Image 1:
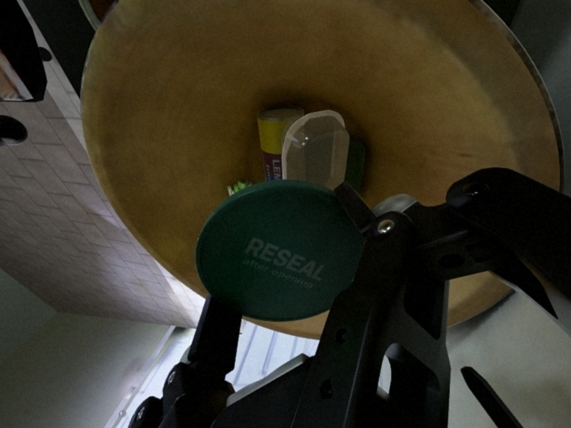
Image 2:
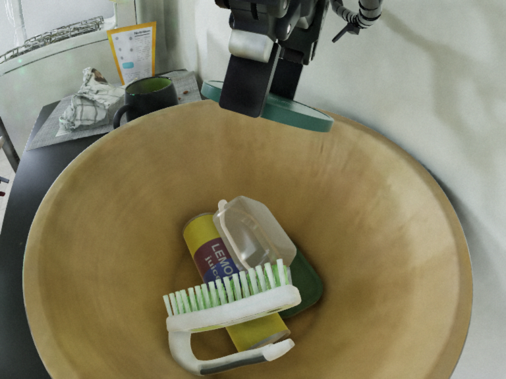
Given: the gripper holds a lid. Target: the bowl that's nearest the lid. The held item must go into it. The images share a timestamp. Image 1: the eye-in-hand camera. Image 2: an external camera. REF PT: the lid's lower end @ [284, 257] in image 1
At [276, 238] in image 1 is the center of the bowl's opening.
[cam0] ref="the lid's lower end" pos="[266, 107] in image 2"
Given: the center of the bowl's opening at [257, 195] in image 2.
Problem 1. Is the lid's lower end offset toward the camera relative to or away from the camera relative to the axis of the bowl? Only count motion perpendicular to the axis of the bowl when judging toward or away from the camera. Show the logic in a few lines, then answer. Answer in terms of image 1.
Image 1: leading end at [284, 257], bowl at [276, 238]
Image 2: leading end at [266, 107], bowl at [257, 195]
Let g be the gap along the axis, d the offset away from image 1's camera, and s the offset to the right in image 1
s ≈ 9.1 mm
In image 1 it looks 7.5 mm out along the axis: 0.74 g + 0.67 d - 0.02 s = 7.5
In image 2 it looks 56.8 mm out along the axis: 0.71 g - 0.68 d + 0.16 s = 56.8
Solving: g = 43.2 mm, d = -36.3 mm
So: Toward
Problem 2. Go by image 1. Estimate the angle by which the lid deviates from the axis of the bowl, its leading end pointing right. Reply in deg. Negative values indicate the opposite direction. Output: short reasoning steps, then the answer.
Leading end at [284, 257]
10 mm back along its center line: [285, 270]
If it were straight, that would be at [278, 272]
The difference has a component of 5.3 px right
At about 2.03 px/mm, that's 5.3 / 2.03 = 2.6 mm
Its rear end leans asin(2.6 / 10) = 15° that way, so its leading end points left
So: -15
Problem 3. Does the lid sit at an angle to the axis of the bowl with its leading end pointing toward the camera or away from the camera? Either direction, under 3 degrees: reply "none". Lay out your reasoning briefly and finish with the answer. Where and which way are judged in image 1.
Leading end at [284, 257]
10 mm back along its center line: [285, 270]
If it were straight, that would be at [278, 272]
The difference has a component of 3.0 px toward the camera
At about 1.2 px/mm, that's 3.0 / 1.2 = 2.5 mm
Its rear end leans asin(2.5 / 10) = 14° that way, so its leading end points away from the camera
So: Away
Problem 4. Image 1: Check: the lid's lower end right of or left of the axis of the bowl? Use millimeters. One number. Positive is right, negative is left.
9.1
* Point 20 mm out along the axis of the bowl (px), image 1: [268, 257]
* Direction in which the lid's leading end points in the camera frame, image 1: [-0.06, -0.49, 0.87]
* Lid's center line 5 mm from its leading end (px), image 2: [269, 100]
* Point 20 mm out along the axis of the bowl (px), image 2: [260, 170]
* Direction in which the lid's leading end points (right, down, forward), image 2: [-0.27, 0.86, 0.43]
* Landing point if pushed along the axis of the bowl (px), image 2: [261, 160]
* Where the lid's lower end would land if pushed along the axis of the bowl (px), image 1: [301, 209]
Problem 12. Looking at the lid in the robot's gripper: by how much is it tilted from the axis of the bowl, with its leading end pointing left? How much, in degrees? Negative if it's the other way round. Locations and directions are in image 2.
11
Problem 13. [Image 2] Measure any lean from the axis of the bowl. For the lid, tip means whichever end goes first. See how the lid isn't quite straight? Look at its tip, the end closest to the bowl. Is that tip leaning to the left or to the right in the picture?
Left
